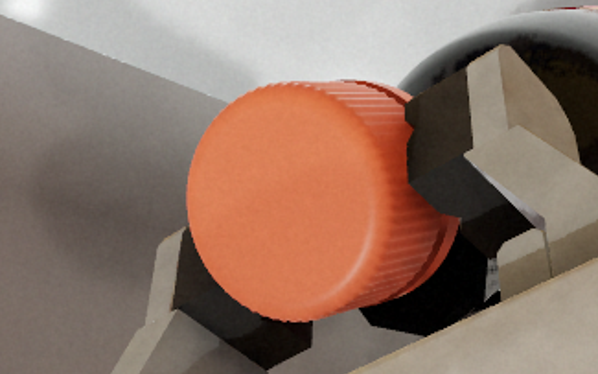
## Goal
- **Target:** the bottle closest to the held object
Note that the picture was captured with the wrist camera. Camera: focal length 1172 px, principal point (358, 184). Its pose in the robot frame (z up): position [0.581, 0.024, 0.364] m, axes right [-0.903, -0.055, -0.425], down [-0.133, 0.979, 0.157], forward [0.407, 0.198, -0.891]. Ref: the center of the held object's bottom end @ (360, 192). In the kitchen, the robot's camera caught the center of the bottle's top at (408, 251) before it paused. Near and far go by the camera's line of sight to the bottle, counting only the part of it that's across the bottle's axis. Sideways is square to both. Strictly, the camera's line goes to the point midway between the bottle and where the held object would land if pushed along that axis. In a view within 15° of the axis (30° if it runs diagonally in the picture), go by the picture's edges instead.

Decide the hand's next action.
Swing the held object's tail end 5.9° toward the bottom of the picture, pivoting on its leading end. Shift the held object 10.1 mm toward the bottom of the picture and 1.3 mm to the near side. Then push it straight on.
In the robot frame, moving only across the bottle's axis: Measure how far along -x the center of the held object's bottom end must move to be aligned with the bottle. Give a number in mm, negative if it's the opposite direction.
6.3
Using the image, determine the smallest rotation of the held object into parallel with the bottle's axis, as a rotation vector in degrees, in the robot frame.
[-5, -3, 0]
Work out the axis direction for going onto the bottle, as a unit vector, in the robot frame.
[0.00, 0.00, -1.00]
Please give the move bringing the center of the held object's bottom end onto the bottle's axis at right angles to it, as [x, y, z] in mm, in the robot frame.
[-6.3, 8.0, 0.0]
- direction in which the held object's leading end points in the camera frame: [0.46, -0.06, 0.89]
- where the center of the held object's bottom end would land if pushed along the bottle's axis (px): (369, 188)
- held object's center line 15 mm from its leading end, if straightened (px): (309, 211)
